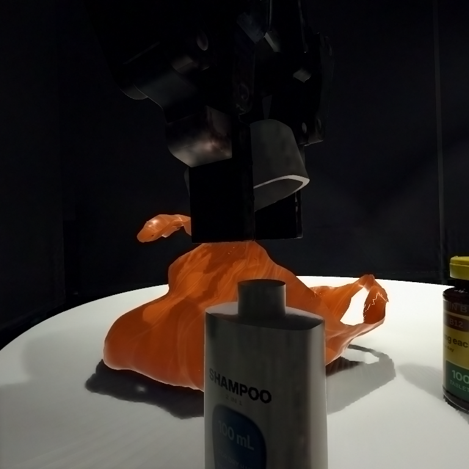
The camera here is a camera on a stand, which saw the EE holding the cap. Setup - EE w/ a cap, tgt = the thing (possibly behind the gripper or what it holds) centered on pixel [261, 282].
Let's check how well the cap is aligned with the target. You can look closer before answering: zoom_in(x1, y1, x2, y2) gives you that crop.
zoom_in(110, 140, 300, 330)
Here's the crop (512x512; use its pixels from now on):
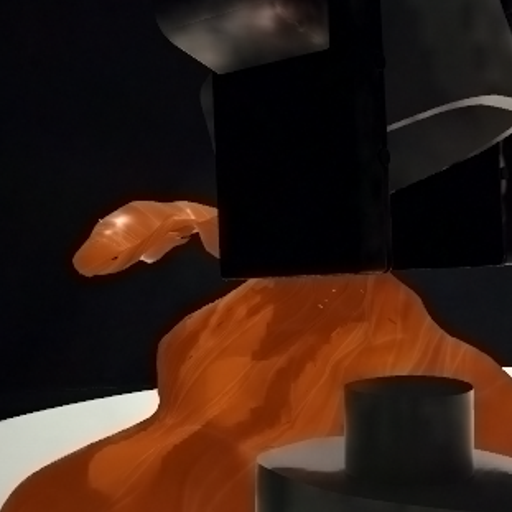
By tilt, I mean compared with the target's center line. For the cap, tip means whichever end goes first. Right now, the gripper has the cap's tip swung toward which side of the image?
Right
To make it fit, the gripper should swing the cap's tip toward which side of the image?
Left
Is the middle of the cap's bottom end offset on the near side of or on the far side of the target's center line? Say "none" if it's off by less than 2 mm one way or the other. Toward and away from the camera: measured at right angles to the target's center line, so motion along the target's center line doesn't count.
none
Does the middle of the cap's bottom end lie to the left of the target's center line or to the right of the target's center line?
Left
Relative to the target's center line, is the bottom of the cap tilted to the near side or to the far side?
Near side
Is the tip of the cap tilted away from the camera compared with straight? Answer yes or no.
no
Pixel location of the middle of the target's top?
(408, 384)
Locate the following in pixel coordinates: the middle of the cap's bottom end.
(378, 171)
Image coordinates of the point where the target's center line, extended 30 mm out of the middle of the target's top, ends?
(409, 168)
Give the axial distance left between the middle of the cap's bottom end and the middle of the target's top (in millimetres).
29.4 mm
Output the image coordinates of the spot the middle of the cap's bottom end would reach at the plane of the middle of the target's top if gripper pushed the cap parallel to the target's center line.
(377, 384)
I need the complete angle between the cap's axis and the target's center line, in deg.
20 degrees
